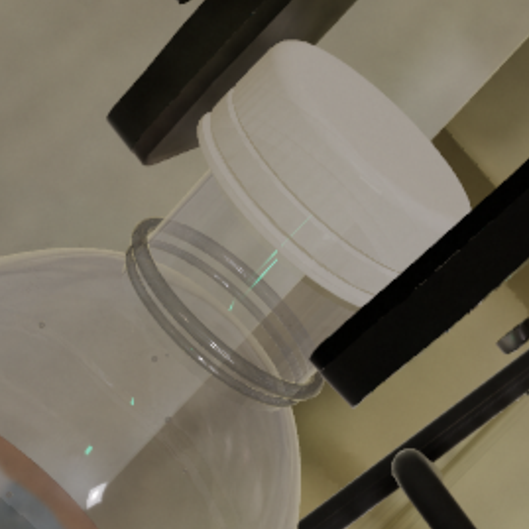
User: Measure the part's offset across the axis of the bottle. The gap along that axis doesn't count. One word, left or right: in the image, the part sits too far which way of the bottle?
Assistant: left
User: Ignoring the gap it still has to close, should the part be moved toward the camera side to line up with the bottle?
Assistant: No
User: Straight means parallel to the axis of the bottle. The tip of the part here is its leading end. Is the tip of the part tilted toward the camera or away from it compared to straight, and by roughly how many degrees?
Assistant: Away from the camera, 3°
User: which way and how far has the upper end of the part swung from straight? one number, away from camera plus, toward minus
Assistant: -3°
